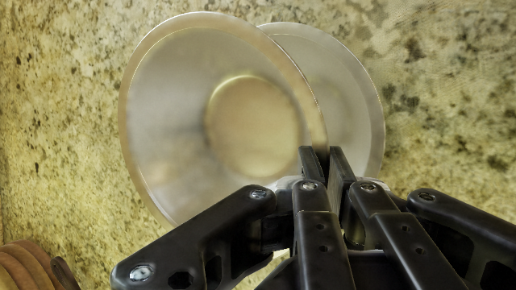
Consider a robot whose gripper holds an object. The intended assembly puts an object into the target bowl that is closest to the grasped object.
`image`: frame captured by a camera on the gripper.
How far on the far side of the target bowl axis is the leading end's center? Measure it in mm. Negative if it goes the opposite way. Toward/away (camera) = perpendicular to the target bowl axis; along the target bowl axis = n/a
10.6
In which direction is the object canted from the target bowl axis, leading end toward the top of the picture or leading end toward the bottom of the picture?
Up
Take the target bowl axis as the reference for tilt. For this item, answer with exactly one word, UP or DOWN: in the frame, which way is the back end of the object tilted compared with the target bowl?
DOWN
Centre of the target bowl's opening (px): (274, 132)
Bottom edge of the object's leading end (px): (268, 182)
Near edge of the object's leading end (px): (301, 115)
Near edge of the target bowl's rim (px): (368, 108)
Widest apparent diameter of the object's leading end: 115 px
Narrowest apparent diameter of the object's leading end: 94 px
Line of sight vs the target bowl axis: 30 deg
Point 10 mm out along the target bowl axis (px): (267, 135)
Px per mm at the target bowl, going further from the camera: 1.3
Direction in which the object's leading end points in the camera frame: [0.51, -0.25, 0.82]
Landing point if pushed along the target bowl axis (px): (259, 127)
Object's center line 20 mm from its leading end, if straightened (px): (233, 133)
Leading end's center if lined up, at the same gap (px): (267, 135)
